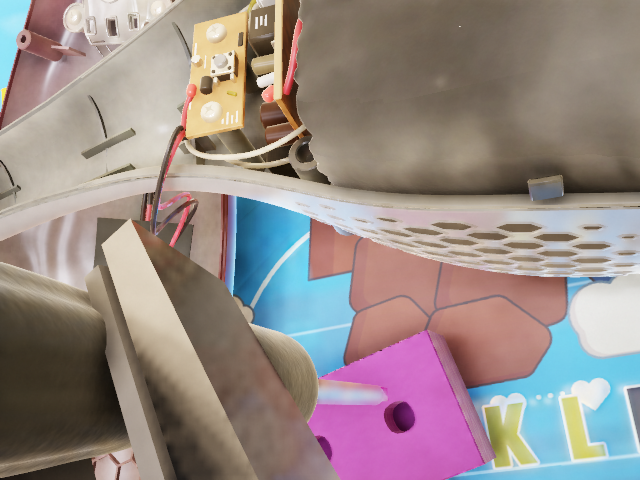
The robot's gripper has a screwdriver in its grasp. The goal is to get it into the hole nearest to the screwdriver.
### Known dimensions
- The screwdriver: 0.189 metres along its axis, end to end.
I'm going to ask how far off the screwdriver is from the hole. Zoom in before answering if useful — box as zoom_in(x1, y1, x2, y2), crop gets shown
zoom_in(340, 300, 480, 440)
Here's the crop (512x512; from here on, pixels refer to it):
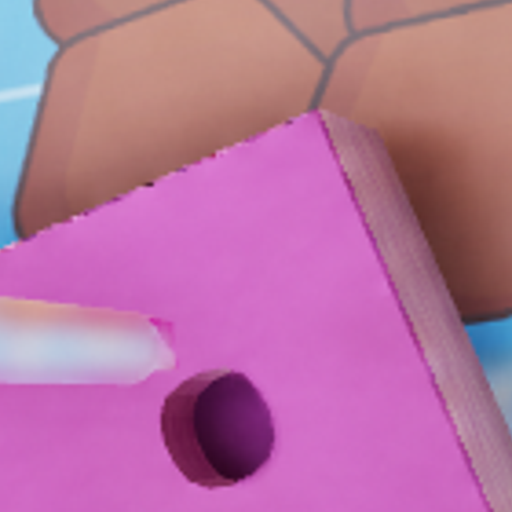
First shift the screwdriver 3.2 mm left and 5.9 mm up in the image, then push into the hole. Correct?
Not yet. That move goes the wrong way. Move the screwdriver 3.2 mm left and 5.9 mm down in the image. Then slide it straight in.
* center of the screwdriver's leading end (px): [167, 350]
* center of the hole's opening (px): [216, 428]
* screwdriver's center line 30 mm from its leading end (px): [38, 342]
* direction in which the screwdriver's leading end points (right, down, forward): [0.34, 0.21, 0.92]
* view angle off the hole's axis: 14°
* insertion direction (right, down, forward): [0.34, 0.19, 0.92]
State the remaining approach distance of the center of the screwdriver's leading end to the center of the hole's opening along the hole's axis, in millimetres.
Unclear from nearly end-on: probably 15 to 38 mm. A side view would help.
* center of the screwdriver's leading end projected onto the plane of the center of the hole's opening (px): [255, 350]
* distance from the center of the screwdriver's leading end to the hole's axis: 6.7 mm
